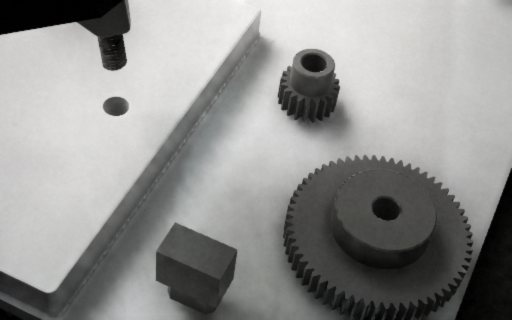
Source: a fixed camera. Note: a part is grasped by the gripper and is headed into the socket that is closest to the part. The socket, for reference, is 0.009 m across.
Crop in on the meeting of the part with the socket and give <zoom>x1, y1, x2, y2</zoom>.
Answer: <zoom>50, 10, 180, 140</zoom>
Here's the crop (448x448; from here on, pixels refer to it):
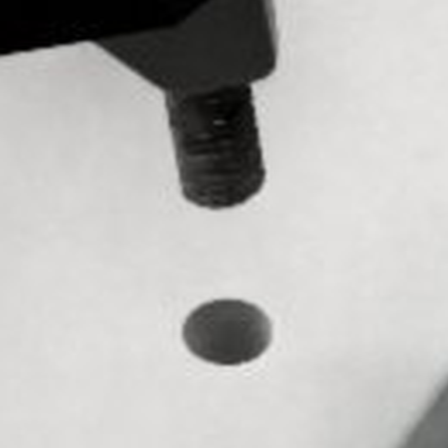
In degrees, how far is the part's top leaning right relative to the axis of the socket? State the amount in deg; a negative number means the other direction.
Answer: -6
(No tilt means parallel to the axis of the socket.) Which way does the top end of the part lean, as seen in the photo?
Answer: Left
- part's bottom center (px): [223, 183]
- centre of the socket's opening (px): [228, 331]
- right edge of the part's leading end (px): [266, 179]
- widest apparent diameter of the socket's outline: 89 px
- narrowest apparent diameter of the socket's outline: 64 px
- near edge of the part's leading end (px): [224, 211]
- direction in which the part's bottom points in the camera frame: [0.02, 0.69, 0.72]
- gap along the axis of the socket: 21.0 mm
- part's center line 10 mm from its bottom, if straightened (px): [221, 107]
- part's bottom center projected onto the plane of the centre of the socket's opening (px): [228, 332]
